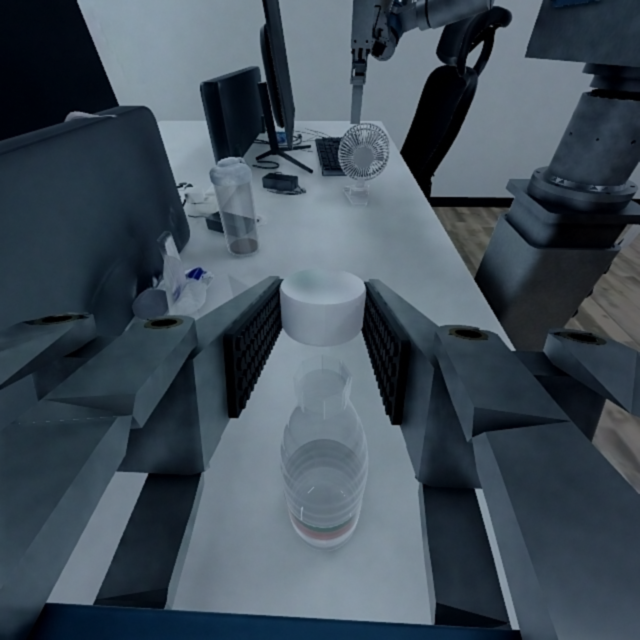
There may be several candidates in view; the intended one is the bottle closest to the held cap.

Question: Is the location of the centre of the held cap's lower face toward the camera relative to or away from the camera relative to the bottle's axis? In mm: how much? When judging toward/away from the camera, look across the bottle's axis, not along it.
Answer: Away, 3.0 mm

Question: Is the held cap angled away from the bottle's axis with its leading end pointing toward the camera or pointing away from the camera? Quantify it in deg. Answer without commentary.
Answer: Toward, 11°

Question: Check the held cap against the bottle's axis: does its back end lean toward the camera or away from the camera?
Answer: Away
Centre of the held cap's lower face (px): (322, 325)
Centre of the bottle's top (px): (322, 376)
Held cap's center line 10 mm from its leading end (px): (322, 303)
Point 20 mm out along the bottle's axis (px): (322, 347)
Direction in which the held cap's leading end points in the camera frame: [-0.02, 0.86, 0.52]

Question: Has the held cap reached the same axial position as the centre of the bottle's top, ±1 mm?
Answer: No
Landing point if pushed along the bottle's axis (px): (322, 371)
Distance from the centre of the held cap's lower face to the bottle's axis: 3.0 mm
